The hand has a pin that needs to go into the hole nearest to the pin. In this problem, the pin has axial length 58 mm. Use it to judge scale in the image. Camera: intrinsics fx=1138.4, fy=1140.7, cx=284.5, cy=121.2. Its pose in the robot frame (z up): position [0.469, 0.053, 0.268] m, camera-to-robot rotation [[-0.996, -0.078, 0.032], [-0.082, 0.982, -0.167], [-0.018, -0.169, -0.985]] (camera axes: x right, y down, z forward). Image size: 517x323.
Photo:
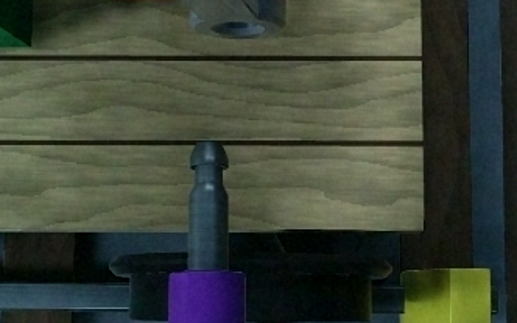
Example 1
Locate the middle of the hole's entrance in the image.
[237, 28]

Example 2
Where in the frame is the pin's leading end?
[209, 143]

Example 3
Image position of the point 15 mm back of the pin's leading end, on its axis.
[208, 242]

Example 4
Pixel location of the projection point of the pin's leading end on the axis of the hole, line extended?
[236, 144]

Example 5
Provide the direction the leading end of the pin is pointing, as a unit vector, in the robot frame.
[0.09, -0.99, -0.07]

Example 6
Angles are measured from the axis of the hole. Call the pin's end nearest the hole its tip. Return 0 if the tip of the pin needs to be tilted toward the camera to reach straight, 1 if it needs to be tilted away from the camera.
0

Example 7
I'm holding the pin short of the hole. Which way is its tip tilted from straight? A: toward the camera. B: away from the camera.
B

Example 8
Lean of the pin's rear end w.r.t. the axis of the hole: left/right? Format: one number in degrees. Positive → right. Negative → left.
0

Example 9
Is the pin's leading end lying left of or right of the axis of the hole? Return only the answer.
left

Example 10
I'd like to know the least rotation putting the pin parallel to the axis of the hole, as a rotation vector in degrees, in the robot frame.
[-5, 0, -1]

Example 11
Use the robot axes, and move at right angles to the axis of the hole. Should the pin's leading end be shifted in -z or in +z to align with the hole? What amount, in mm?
0.6 mm -z
